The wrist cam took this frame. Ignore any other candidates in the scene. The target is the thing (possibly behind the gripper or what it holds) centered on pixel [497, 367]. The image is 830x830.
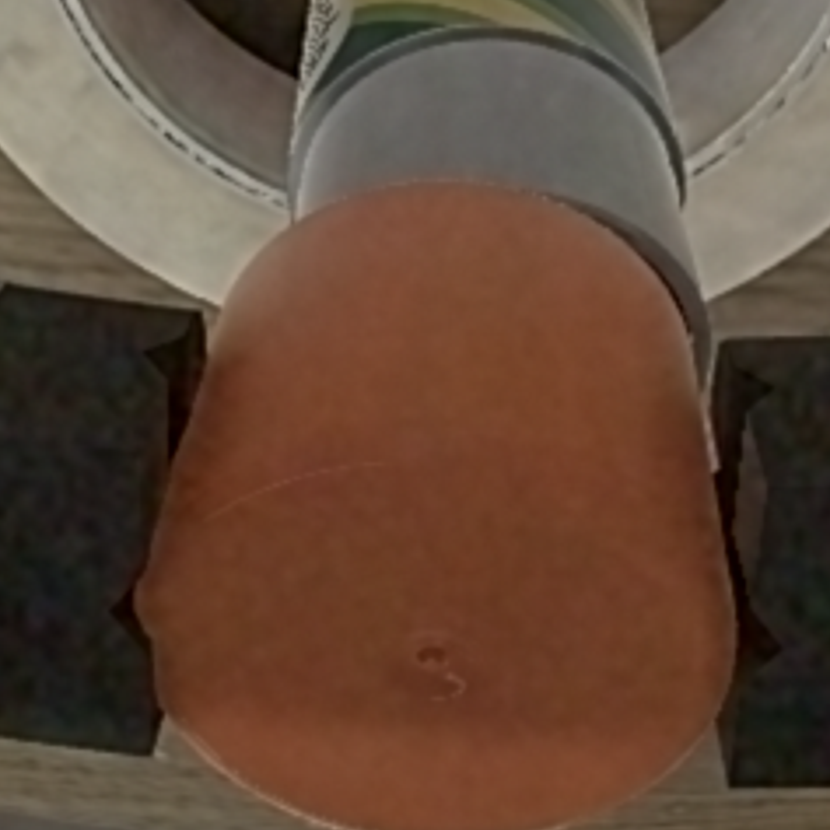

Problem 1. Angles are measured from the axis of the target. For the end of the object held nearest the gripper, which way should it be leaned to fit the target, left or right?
right
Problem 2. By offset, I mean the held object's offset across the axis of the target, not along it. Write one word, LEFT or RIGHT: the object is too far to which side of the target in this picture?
LEFT
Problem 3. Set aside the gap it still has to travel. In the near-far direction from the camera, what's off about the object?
It's too near the camera.
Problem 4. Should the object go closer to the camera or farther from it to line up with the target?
Farther
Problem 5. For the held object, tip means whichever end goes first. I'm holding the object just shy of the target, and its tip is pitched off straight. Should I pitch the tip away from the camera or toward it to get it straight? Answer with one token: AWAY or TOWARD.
TOWARD
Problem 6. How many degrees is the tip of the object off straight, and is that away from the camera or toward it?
5.7°, away from the camera
